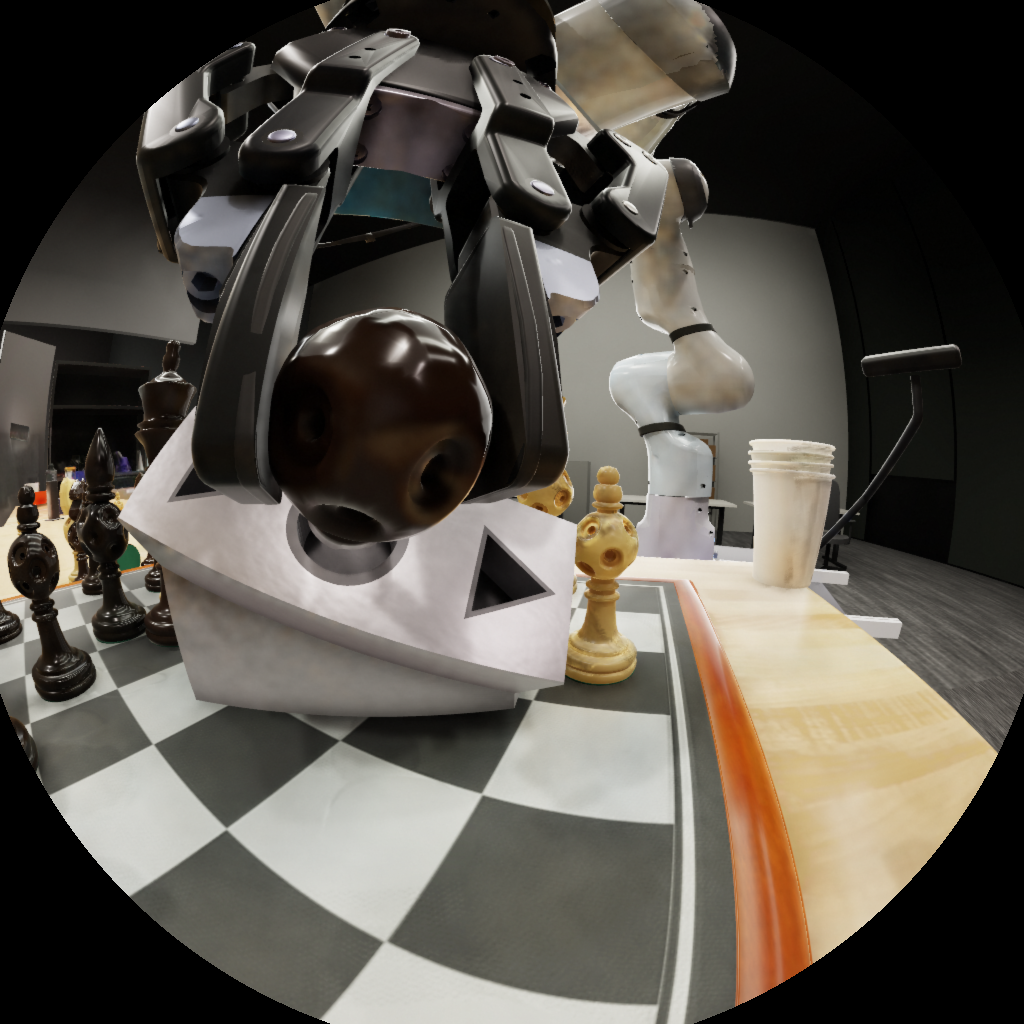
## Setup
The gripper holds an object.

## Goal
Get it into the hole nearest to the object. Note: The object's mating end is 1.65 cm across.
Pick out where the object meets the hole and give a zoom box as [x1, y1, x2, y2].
[110, 250, 640, 780]
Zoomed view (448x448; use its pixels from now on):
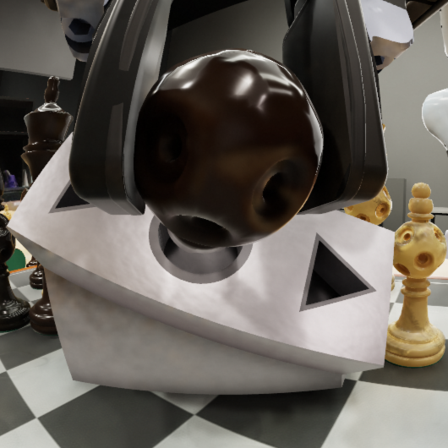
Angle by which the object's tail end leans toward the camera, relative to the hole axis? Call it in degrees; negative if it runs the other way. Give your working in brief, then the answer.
If it were straight, the object would be seen about 29° from end-on
It's seen about 20° from end-on
Its tail end leans 29 - 20 = 9° toward the camera, so its leading end points away from the camera
=> 9
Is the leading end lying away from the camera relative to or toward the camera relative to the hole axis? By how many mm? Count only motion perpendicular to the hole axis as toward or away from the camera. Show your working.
Leading end at (201,219), hole at (201,232)
Gap along the axis ≈ 9.6 mm
Pushed straight in, it lands at (201,238)
Its miss has a component of 6.2 px toward the camera
Scale that way ≈ 3.63 px/mm
Offset = 6.2 / 3.63 = 1.7 mm
=> Toward, 1.7 mm
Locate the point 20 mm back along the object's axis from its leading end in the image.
(216,179)
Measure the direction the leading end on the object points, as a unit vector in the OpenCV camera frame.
[-0.50, 0.32, 0.80]
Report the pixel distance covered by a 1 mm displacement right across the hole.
3.9
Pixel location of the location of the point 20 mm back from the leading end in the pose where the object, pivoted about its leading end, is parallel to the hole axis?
(205,161)
